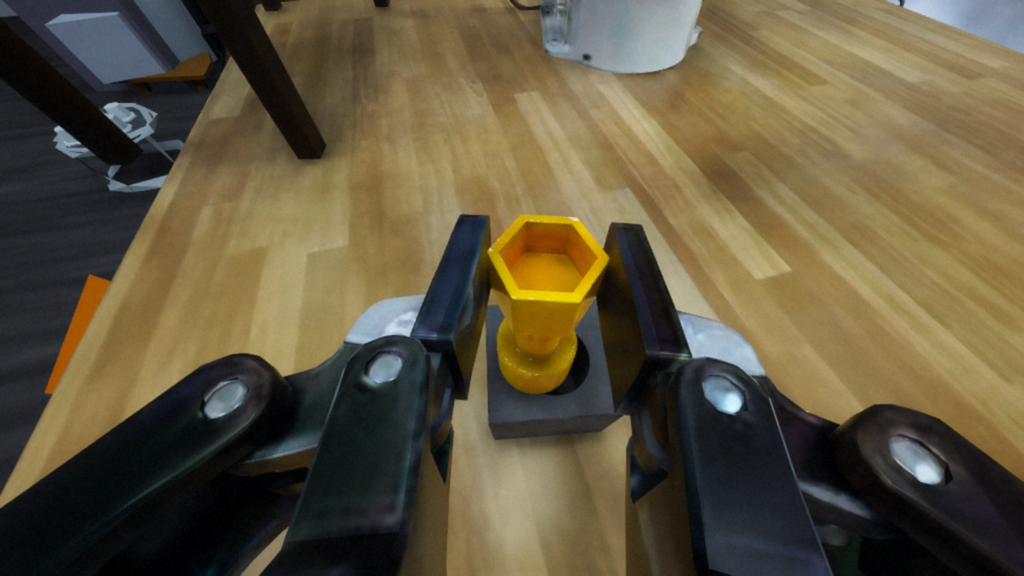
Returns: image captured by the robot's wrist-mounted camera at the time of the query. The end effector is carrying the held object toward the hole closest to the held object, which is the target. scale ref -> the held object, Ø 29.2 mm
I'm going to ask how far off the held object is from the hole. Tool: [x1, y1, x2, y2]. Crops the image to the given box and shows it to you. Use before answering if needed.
[400, 230, 640, 470]
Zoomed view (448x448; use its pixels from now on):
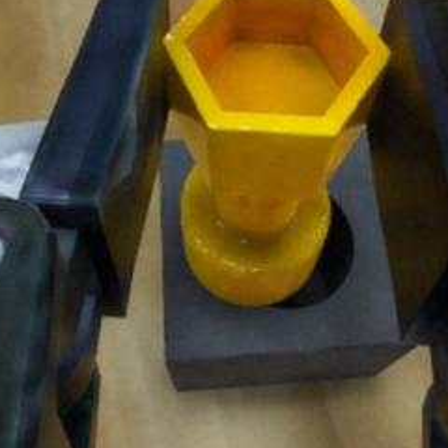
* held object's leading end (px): (250,239)
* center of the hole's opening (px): (284,238)
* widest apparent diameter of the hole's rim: 141 px
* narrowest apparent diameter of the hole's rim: 129 px
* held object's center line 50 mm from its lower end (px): (266,117)
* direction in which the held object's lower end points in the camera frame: [0.01, 0.55, 0.84]
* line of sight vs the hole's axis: 21°
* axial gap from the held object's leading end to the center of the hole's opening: 0 mm
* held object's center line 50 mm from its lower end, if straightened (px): (268,119)
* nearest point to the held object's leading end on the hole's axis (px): (284,237)
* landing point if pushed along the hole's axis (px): (250,240)
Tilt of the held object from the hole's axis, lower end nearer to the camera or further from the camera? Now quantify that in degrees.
0°
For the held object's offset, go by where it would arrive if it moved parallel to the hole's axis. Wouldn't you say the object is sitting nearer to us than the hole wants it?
Yes
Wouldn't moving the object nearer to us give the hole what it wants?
No
